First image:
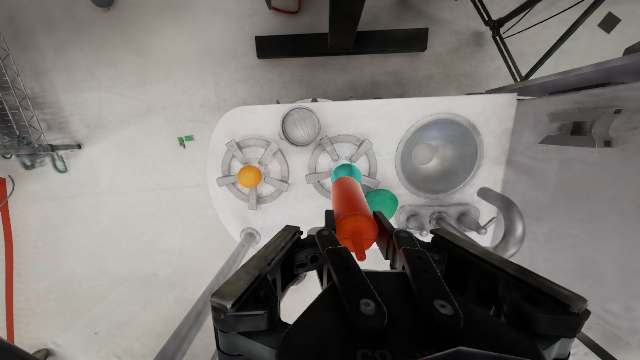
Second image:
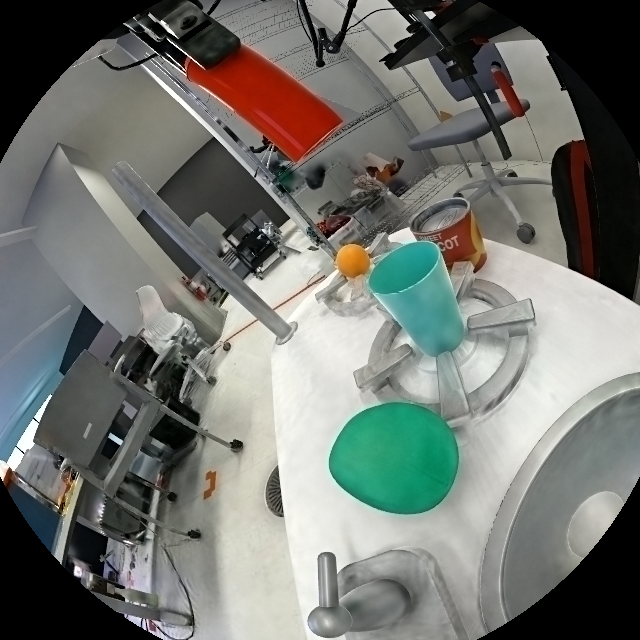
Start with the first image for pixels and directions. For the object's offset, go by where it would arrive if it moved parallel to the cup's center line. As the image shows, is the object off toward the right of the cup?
No

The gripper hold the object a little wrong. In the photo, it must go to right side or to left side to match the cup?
Right side

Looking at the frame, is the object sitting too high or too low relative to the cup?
Too high

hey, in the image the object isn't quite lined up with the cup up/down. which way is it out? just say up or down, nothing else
up

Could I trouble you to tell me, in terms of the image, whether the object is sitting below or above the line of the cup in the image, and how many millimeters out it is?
Above, 5.4 mm

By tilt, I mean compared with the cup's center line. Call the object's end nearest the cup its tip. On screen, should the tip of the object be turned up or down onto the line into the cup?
down

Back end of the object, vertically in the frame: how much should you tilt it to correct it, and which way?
5.9°, up

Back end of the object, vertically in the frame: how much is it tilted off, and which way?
5.9°, down
